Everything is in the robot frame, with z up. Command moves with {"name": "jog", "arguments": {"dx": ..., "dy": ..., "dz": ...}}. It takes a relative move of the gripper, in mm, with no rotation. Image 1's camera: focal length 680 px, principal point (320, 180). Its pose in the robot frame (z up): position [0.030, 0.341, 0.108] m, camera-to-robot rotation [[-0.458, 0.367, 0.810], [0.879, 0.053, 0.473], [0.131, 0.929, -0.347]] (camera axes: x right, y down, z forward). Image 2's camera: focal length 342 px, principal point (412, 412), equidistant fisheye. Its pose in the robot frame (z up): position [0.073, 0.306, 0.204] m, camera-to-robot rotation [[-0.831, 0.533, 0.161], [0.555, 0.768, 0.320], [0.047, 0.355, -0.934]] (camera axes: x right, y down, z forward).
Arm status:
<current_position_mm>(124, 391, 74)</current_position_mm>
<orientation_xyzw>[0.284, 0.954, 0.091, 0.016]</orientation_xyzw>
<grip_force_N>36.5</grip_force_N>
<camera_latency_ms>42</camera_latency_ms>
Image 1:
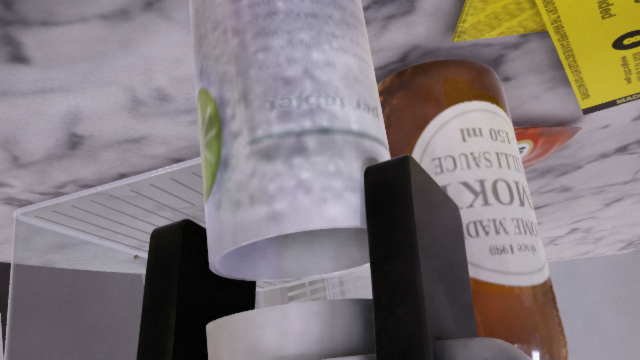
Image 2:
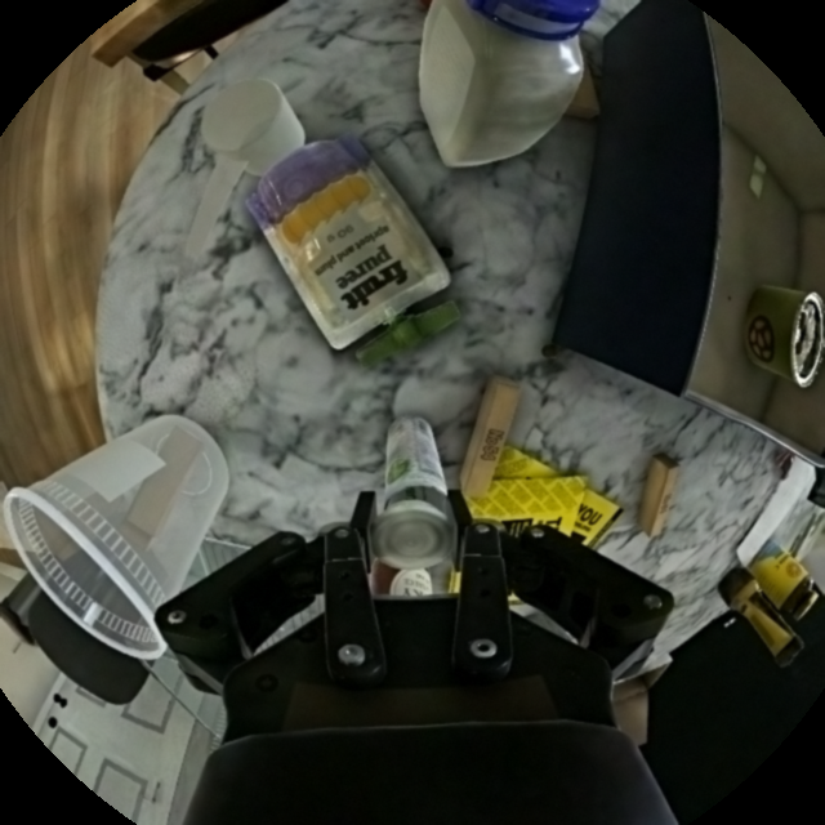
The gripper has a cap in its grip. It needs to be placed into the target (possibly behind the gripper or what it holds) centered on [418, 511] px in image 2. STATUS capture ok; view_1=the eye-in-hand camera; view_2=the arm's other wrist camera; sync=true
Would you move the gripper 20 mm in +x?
{"name": "jog", "arguments": {"dx": 20, "dy": 0, "dz": 0}}

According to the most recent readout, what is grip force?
36.5 N
